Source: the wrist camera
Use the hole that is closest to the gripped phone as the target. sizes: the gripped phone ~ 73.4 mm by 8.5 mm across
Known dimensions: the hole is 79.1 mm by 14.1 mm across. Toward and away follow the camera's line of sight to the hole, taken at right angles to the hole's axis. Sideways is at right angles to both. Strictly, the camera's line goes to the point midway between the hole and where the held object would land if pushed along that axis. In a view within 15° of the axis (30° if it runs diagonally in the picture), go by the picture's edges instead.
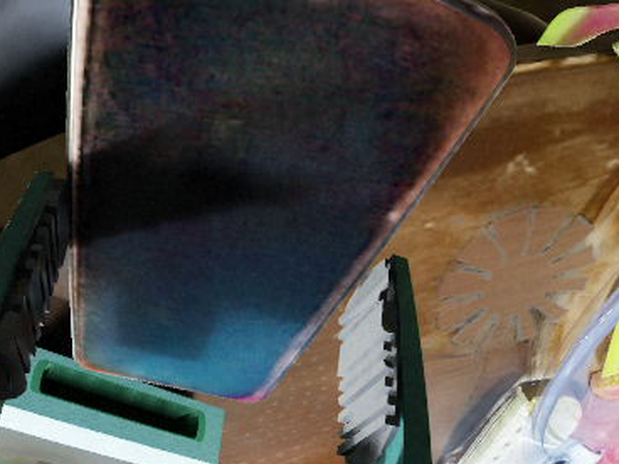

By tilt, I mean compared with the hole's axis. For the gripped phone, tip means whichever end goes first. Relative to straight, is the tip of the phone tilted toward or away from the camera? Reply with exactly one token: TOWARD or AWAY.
AWAY
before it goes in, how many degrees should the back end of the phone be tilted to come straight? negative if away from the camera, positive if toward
-12.2°
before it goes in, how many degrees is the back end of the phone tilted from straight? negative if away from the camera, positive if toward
+12.2°
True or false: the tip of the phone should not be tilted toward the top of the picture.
False
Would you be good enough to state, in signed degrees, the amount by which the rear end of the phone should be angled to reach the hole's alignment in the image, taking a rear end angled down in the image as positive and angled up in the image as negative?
+17.2°
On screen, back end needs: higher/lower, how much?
Lower, 17.2°
